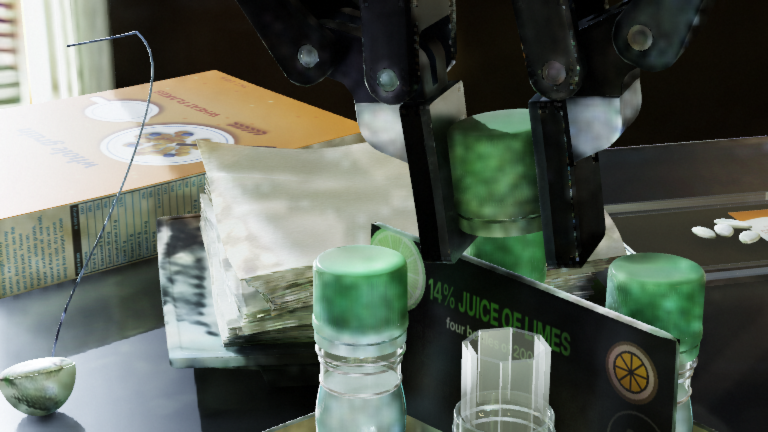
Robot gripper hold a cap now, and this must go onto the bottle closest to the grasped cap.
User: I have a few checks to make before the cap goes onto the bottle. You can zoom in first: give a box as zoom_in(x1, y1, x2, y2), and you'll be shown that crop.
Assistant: zoom_in(330, 10, 750, 430)
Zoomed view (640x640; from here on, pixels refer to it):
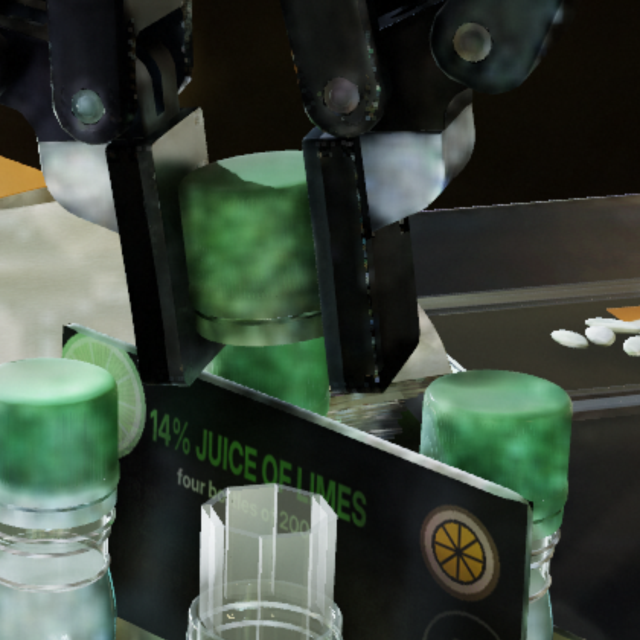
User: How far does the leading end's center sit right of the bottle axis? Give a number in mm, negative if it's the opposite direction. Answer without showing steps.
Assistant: 0.6
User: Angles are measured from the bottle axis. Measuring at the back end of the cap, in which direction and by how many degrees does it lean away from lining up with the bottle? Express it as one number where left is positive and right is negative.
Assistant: +8°
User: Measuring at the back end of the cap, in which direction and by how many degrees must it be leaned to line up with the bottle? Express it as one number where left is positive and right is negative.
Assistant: -8°
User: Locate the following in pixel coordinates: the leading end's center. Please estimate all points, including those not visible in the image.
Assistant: (279, 318)
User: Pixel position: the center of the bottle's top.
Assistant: (268, 510)
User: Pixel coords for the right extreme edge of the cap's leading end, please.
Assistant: (363, 310)
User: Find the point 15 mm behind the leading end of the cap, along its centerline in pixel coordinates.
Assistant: (268, 221)
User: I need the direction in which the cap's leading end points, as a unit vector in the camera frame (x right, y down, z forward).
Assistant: [0.14, 0.95, 0.29]
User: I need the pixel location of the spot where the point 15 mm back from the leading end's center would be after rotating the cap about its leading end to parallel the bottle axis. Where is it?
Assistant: (282, 222)
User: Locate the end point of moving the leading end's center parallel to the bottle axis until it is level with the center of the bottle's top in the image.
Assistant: (272, 511)
